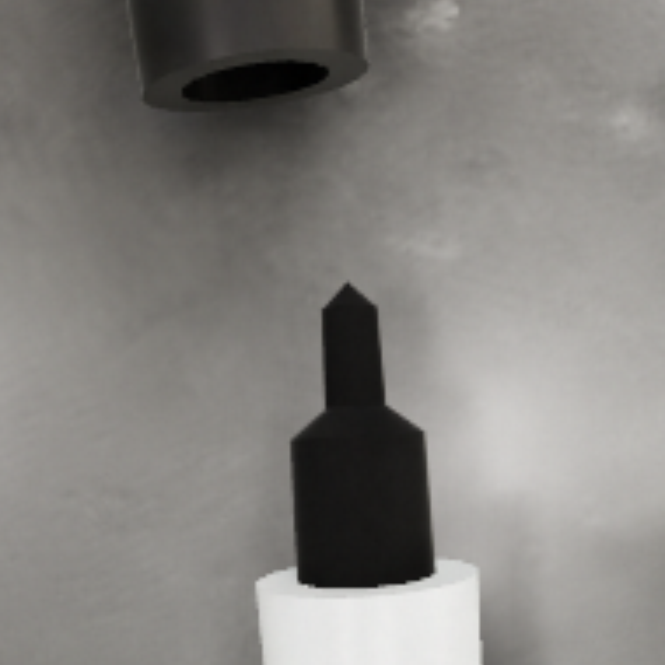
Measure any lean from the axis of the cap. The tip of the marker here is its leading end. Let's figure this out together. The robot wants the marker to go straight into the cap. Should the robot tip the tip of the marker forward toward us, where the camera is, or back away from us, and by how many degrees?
Forward toward us, 10 degrees.
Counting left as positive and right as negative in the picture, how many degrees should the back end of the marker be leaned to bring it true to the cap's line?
-4°
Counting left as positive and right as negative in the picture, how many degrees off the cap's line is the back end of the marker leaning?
4°
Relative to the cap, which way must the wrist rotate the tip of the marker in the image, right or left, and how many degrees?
Left, 4 degrees
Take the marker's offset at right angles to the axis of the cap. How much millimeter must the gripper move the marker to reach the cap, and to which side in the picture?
4.6 mm to the left
